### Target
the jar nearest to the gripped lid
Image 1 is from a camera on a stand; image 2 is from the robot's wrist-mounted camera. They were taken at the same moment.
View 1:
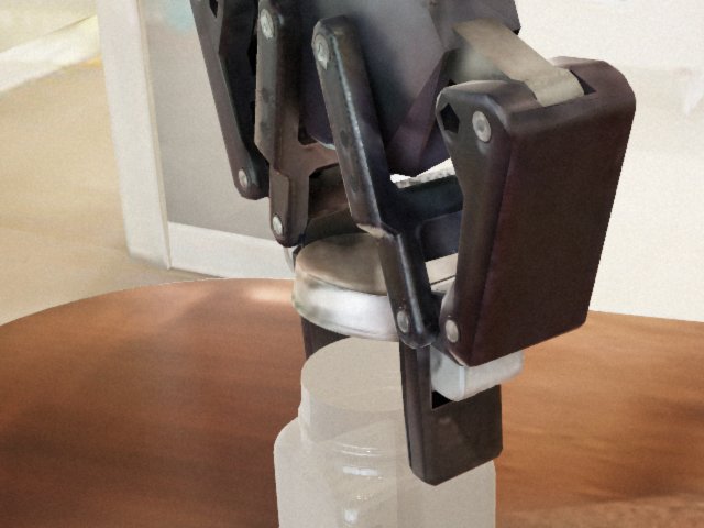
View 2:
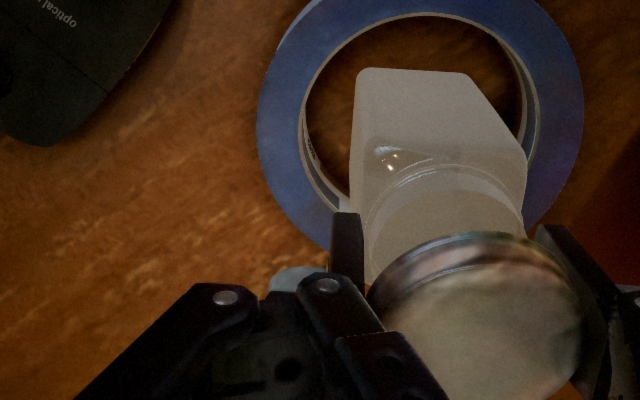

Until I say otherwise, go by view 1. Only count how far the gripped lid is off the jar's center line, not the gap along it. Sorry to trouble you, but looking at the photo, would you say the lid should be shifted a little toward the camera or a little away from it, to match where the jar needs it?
toward
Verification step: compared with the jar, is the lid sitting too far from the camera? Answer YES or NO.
YES
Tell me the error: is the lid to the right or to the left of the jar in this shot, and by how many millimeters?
To the right, 3.0 millimeters
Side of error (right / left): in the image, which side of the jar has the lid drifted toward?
Right
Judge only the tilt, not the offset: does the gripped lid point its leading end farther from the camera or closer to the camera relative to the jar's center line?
closer
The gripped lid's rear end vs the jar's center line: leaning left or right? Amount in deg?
right, 6 degrees
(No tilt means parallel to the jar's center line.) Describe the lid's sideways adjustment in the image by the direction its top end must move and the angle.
Left, 6°
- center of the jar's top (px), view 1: x=378, y=369
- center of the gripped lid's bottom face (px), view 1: x=388, y=304
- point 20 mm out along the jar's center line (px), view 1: x=375, y=294
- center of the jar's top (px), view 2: x=449, y=262
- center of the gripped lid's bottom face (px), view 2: x=466, y=316
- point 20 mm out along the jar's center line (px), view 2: x=464, y=310
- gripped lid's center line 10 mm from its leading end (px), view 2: x=476, y=350
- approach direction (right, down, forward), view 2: [0.03, -0.41, 0.91]
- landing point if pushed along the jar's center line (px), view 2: x=455, y=279
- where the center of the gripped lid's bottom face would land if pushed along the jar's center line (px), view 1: x=390, y=360
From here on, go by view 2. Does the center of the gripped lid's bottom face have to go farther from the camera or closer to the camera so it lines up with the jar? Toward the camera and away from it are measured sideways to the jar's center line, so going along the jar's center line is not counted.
closer
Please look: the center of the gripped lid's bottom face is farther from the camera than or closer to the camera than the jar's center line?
farther
